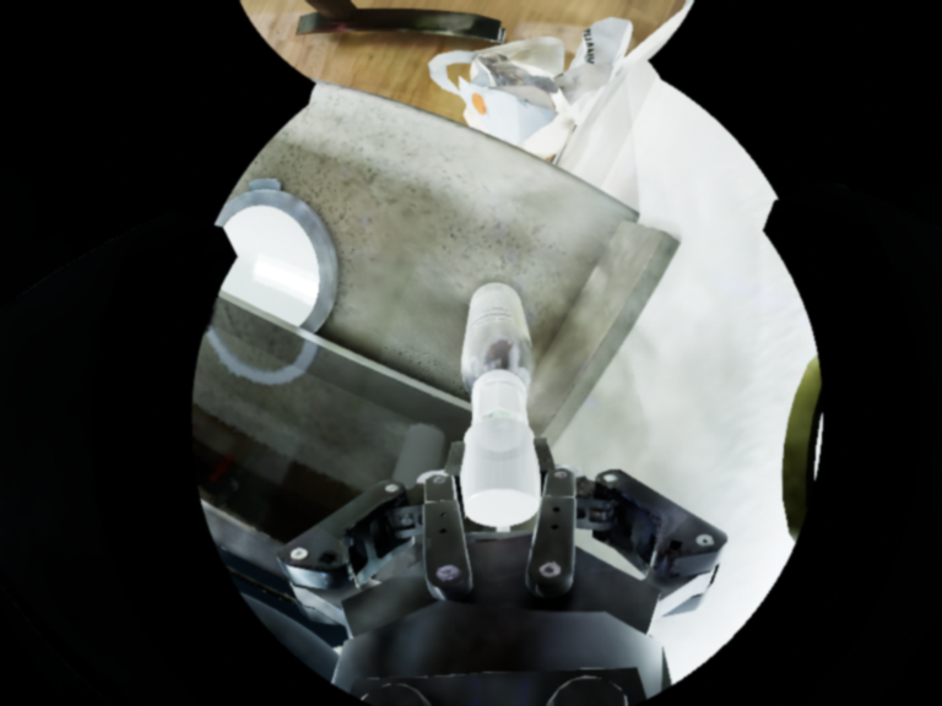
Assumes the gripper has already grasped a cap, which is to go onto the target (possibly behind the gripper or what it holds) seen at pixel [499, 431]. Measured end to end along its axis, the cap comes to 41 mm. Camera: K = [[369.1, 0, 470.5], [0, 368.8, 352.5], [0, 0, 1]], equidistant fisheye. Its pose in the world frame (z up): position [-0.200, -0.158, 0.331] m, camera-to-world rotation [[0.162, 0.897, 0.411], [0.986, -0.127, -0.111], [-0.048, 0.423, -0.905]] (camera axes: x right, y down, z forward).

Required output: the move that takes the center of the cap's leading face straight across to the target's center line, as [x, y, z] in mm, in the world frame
[-1.6, 0.6, 0.0]
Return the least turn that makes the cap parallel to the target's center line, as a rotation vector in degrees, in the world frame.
[-1, -10, 0]
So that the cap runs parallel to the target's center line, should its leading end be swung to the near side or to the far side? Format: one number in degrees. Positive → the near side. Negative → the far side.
-9.8
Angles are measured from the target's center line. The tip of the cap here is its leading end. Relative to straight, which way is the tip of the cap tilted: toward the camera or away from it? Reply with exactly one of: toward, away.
toward
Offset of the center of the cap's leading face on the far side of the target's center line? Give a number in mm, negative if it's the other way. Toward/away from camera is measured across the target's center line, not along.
+1.6
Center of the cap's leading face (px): (499, 441)
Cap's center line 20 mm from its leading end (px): (500, 472)
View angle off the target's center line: 37.2°
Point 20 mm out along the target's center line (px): (500, 456)
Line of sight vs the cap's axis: 48.6°
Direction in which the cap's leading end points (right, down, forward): [0.03, -0.57, 0.82]
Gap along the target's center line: 6.6 mm
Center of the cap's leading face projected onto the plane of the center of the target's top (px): (499, 433)
